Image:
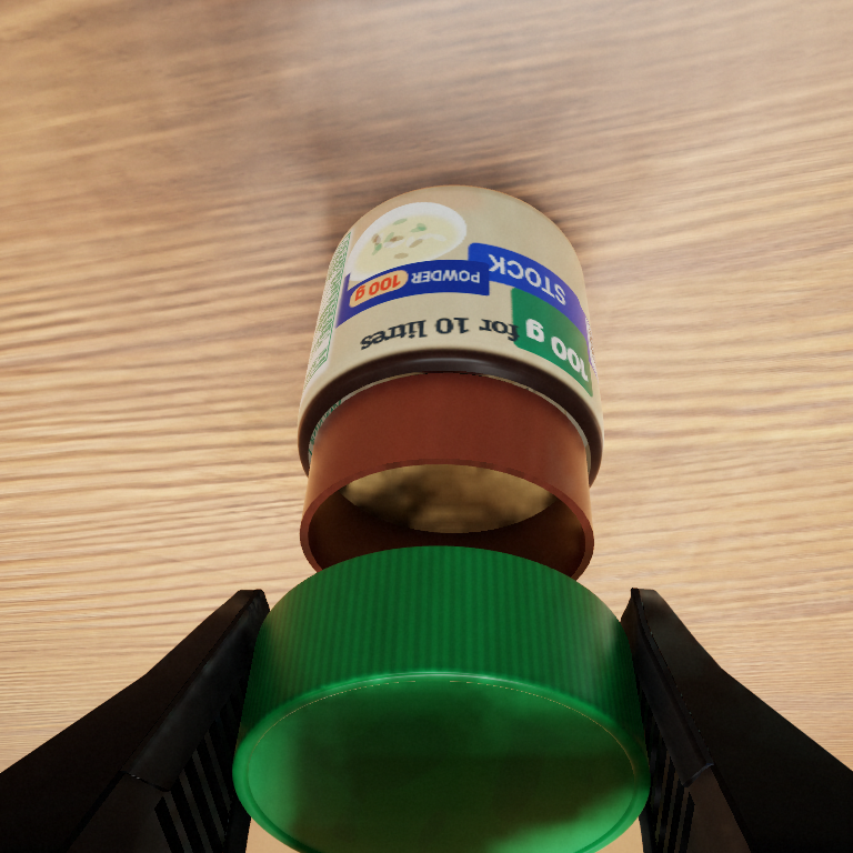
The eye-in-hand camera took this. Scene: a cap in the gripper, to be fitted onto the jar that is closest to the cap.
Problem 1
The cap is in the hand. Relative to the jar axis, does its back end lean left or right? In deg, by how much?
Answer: Right, 0.9°
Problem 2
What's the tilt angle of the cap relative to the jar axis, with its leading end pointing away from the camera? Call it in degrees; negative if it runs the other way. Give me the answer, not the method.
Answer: +10.4
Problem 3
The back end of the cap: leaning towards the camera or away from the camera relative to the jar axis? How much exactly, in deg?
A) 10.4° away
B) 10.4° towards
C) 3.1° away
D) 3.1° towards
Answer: B
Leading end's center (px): [441, 673]
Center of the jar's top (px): [445, 548]
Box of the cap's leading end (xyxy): [254, 545, 631, 770]
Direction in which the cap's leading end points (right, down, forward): [0.03, -0.63, 0.77]
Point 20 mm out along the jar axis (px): [442, 640]
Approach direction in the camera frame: [0.04, -0.76, 0.65]
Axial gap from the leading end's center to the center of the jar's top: 26 mm
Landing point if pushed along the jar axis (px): [446, 548]
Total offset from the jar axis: 0 mm
